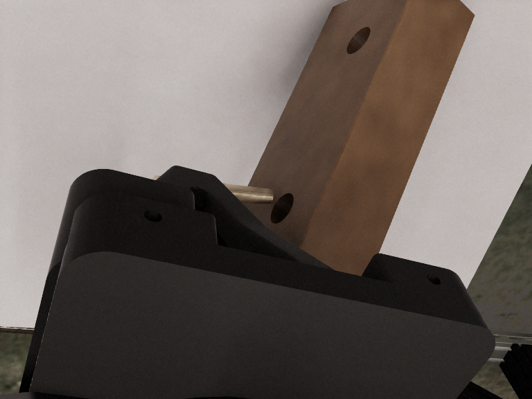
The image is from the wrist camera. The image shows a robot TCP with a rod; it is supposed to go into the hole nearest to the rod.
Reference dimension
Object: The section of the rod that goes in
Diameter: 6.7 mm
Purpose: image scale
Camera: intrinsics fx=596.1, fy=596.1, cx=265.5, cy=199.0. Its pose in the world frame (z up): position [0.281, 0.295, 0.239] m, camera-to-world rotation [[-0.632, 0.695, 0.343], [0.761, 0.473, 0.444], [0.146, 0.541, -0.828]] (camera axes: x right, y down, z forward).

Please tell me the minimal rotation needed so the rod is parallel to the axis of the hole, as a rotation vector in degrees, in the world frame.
[14, 0, -20]
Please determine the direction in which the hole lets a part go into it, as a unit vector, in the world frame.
[0.00, 1.00, 0.00]
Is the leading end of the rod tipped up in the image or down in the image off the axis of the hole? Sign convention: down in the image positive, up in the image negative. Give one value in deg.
-24.2
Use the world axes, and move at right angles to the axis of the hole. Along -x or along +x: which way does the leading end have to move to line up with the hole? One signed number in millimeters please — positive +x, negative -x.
-1.7
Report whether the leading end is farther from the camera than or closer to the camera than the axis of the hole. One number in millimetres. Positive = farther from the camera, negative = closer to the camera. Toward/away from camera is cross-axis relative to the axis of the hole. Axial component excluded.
+7.6
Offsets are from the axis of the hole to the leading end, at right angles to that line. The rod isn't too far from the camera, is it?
Yes, it is.
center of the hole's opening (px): (281, 208)
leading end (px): (270, 196)
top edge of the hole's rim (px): (291, 193)
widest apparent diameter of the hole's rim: 34 px
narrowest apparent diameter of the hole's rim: 16 px
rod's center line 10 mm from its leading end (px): (243, 194)
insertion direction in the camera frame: [0.76, 0.47, 0.44]
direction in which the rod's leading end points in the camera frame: [0.88, 0.06, 0.48]
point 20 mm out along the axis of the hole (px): (233, 178)
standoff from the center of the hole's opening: 2.0 mm
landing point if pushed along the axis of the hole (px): (274, 199)
